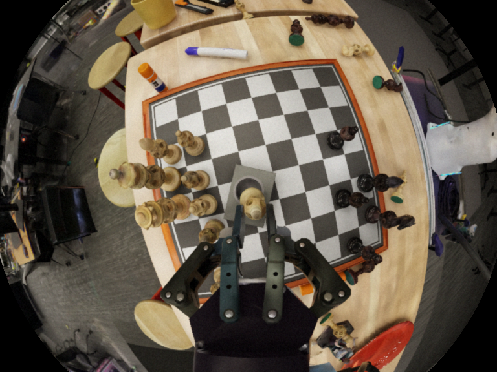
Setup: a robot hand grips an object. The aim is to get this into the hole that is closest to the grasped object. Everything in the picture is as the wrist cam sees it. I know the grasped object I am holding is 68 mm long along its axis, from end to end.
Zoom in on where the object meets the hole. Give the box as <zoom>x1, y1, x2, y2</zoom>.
<zoom>210, 150, 310, 250</zoom>
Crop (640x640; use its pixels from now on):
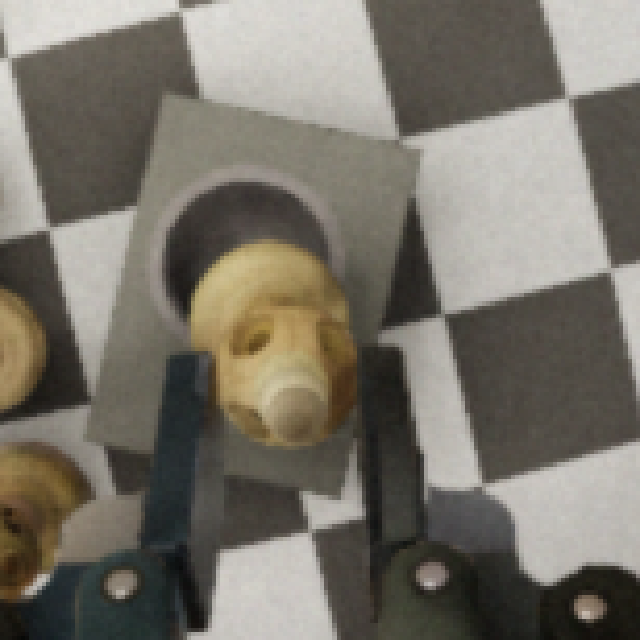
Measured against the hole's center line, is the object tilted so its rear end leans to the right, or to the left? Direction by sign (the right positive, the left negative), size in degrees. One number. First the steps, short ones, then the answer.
Leading end at x=267, y=318
50 mm back along its center line: x=292, y=386
If it were straight, that would be at x=267, y=340
The difference has a component of 25.1 px to the right
At about 7.22 px/mm, that's 25.1 / 7.22 = 3.5 mm
Its rear end leans asin(3.5 / 50) = 4° that way, so its leading end points to the left
Answer: 4
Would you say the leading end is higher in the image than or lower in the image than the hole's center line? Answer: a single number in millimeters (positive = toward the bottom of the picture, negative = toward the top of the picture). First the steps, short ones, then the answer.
Leading end at x=267, y=318, hole at x=246, y=265
Gap along the axis ≈ 6.5 mm
Pushed straight in, it lands at x=267, y=316
Its miss has a component of 50.4 px toward the bottom of the picture
Scale that way ≈ 5.3 px/mm
Offset = 50.4 / 5.3 = 9.5 mm
Answer: 9.5
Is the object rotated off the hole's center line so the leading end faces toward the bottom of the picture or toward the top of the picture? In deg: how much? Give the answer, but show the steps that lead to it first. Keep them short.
Leading end at x=267, y=318
50 mm back along its center line: x=292, y=386
If it were straight, that would be at x=267, y=340
The difference has a component of 46.7 px toward the bottom of the picture
At about 7.12 px/mm, that's 46.7 / 7.12 = 6.6 mm
Its rear end leans asin(6.6 / 50) = 8° that way, so its leading end points toward the top of the picture
Answer: Up, 8°
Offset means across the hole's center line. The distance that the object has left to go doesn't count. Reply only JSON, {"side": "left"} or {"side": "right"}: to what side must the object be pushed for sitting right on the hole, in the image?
{"side": "left"}
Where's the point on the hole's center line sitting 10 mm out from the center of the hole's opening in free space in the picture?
x=245, y=266
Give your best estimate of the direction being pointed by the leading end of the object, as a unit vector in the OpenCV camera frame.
[-0.05, -0.12, 0.99]
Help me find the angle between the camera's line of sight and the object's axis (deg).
12°
